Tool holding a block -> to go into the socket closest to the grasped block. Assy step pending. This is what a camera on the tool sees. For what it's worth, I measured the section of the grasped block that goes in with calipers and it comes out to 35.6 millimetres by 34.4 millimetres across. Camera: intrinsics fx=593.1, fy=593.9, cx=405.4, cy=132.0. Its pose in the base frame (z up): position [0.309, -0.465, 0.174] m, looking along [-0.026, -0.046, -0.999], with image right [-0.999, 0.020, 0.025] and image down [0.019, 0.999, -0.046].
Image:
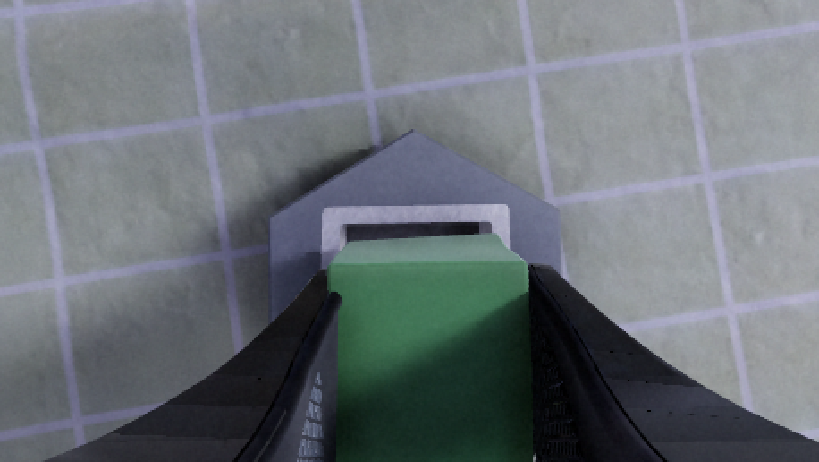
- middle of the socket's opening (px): [417, 299]
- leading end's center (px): [425, 312]
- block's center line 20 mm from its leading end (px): [428, 338]
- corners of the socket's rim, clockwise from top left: [336, 224], [493, 220], [497, 374], [338, 379]
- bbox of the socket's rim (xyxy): [336, 220, 497, 379]
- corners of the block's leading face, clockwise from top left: [345, 239], [499, 232], [507, 384], [352, 391]
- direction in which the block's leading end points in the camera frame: [0.01, 0.05, 1.00]
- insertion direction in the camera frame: [-0.03, 0.05, 1.00]
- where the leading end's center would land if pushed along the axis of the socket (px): [424, 305]
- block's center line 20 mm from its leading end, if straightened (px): [431, 338]
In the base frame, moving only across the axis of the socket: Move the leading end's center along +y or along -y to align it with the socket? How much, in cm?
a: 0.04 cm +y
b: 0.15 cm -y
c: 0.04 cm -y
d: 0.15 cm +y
b
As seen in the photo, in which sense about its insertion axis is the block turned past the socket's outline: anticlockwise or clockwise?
anticlockwise
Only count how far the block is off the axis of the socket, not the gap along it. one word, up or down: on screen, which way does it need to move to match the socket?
up
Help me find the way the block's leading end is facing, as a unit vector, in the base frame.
[-0.04, 0.00, -1.00]
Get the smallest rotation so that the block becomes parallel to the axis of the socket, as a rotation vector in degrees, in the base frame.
[0, -2, 0]
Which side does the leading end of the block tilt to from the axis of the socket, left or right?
right
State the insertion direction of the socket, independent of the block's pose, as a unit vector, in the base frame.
[0.00, 0.00, -1.00]
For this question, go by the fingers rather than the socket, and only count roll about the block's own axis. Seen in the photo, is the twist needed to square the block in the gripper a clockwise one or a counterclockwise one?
It's a clockwise twist.
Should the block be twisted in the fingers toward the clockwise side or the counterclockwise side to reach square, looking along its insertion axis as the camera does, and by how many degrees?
the clockwise side, 2 degrees
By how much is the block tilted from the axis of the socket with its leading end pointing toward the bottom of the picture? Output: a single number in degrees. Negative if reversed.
0
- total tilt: 2 deg
